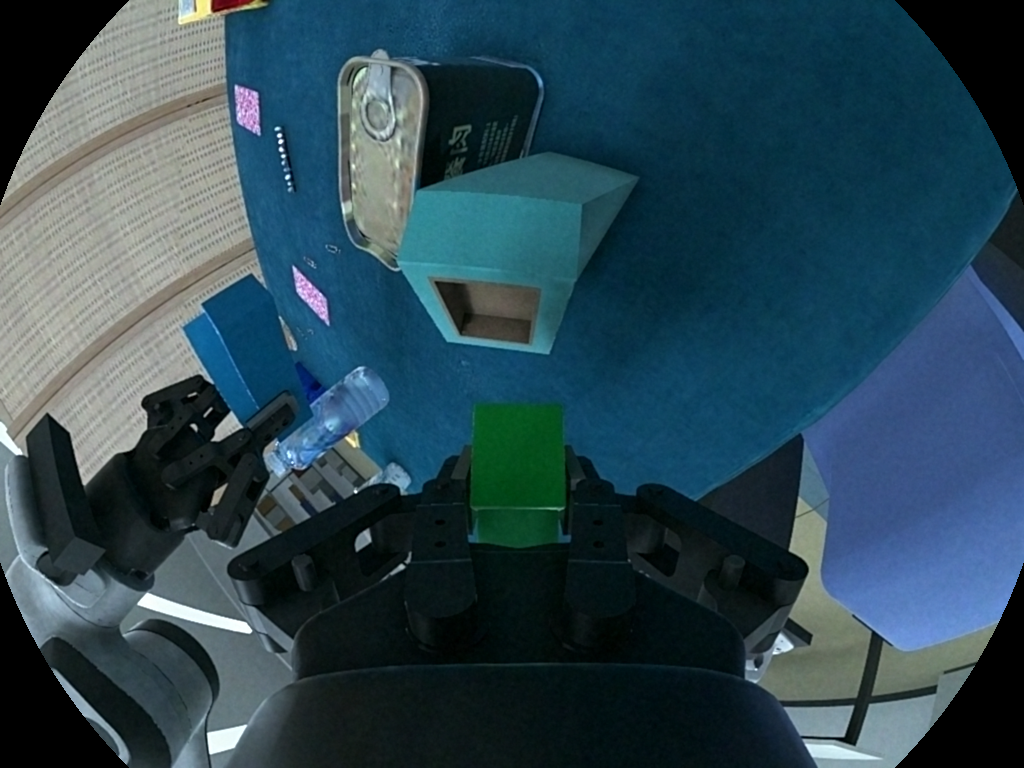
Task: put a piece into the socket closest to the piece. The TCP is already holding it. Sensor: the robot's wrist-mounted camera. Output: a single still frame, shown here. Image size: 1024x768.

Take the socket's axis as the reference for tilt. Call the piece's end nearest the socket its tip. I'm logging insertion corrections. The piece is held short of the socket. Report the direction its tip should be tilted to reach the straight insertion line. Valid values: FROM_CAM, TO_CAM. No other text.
TO_CAM
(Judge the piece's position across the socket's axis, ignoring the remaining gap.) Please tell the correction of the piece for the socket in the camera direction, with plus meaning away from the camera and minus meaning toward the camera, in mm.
-10.1 mm
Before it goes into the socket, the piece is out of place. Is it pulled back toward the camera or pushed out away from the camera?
Pushed out
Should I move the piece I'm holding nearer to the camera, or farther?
I should move it nearer.
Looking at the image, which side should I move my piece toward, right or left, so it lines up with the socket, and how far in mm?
Left, 17.9 mm
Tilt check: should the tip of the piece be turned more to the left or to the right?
right
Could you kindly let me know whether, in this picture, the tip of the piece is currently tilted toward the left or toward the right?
The tip is tilted toward the left.
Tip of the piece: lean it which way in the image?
Right
